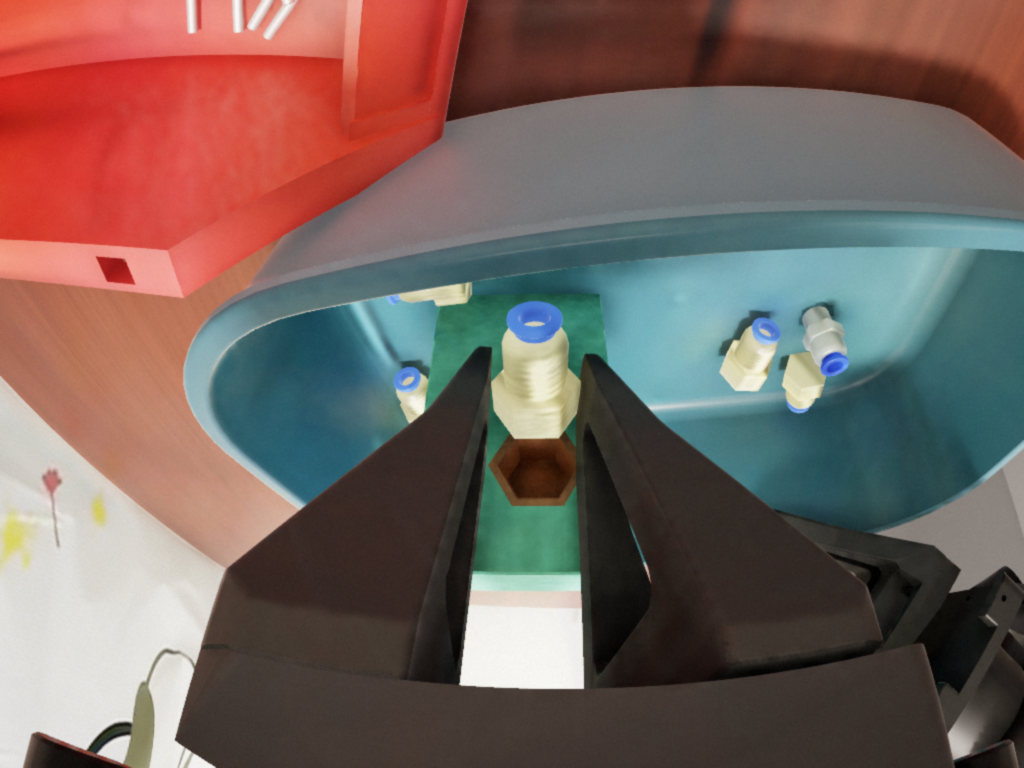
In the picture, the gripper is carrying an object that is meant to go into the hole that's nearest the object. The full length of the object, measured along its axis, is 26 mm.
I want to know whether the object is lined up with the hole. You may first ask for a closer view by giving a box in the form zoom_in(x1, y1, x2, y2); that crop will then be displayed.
zoom_in(370, 250, 680, 560)
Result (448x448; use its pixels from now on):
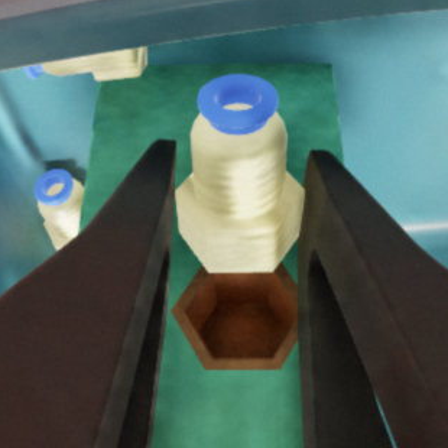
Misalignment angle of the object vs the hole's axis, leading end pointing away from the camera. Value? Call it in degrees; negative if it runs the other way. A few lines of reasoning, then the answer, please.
Leading end at (240, 234)
20 mm back along its center line: (238, 130)
If it were straight, that would be at (239, 154)
The difference has a component of 26.2 px away from the camera
At about 5.9 px/mm, that's 26.2 / 5.9 = 4.4 mm
Its back end leans asin(4.4 / 20) = 13° that way, so its leading end points toward the camera
Answer: -13
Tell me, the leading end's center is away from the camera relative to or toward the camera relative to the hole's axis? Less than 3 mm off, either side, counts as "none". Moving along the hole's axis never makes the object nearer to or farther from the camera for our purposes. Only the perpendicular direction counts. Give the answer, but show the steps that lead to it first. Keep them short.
Leading end at (240, 234), hole at (242, 311)
Gap along the axis ≈ 19.6 mm
Pushed straight in, it lands at (241, 292)
Its miss has a component of 18.9 px away from the camera
Scale that way ≈ 5.14 px/mm
Offset = 18.9 / 5.14 = 3.7 mm
Answer: away
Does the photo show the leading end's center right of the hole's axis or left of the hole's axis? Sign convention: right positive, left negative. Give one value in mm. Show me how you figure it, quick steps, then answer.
Leading end at (240, 234), hole at (242, 311)
Gap along the axis ≈ 19.6 mm
Pushed straight in, it lands at (241, 292)
Its miss has a component of 1.2 px left
Scale that way ≈ 5.75 px/mm
Offset = 1.2 / 5.75 = 0.2 mm
Answer: -0.2
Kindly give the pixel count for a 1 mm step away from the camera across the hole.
5.2
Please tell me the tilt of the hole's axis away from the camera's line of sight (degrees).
25 degrees
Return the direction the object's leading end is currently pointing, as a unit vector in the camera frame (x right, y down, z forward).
[0.05, 0.73, 0.68]
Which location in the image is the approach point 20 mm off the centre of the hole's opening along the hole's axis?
(242, 253)
